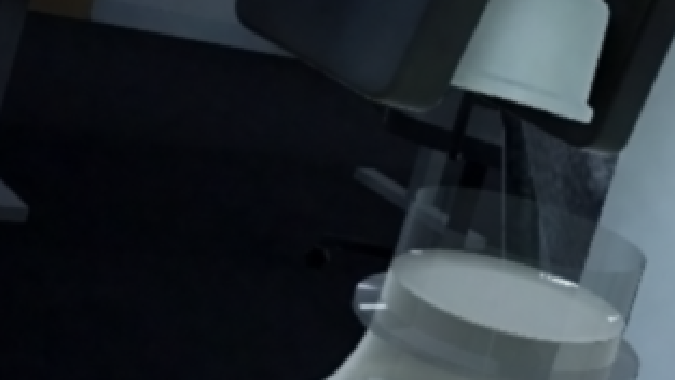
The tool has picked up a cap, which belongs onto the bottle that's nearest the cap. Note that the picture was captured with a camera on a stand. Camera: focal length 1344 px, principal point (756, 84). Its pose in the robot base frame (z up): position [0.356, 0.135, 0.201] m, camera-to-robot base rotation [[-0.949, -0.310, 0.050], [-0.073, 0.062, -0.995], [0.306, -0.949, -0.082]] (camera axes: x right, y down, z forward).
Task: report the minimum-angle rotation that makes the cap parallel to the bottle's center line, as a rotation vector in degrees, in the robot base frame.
[-8, -2, 0]
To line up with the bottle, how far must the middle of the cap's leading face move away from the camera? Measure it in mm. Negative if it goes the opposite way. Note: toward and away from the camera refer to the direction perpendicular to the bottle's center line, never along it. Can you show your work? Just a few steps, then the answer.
Lower end at (450, 84), bottle at (510, 293)
Gap along the axis ≈ 20.0 mm
Pushed straight on, it lands at (393, 272)
Its miss has a component of 9.5 px towards the camera
Scale that way ≈ 2.79 px/mm
Offset = 9.5 / 2.79 = 3.4 mm
Final answer: 3.4
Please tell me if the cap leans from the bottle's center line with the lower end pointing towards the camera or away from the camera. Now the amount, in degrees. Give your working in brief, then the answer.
If it were straight, the cap would be seen about 82° from end-on
It's seen about 90° from end-on
Its top leans 90 - 82 = 8° away from the camera, so its lower end points towards the camera
Final answer: towards, 8°
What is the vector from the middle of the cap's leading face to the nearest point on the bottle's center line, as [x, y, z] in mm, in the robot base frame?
[-10.9, -6.0, 0.0]
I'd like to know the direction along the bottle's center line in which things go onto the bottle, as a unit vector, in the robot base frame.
[0.00, 0.00, -1.00]
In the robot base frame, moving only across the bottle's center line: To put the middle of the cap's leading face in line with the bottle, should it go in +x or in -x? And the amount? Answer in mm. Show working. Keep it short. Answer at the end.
Move right ≈ 11.9 mm, along [-0.98, -0.22, 0.00]
Move away from the camera ≈ 3.4 mm, along [0.22, -0.98, 0.00]
x: 11.9 × -0.98 + 3.4 × 0.22 = -10.9 mm
Final answer: -x, 10.9 mm
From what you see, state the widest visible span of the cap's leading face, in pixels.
295 px
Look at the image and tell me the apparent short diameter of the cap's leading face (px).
4 px
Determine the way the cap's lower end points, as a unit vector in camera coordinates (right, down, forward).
[-0.27, 0.96, -0.07]
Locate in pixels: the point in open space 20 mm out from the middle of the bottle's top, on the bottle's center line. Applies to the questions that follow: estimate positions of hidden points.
(566, 113)
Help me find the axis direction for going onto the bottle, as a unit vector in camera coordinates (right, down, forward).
[-0.31, 0.95, 0.08]
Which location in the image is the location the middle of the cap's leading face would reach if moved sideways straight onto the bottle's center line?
(566, 113)
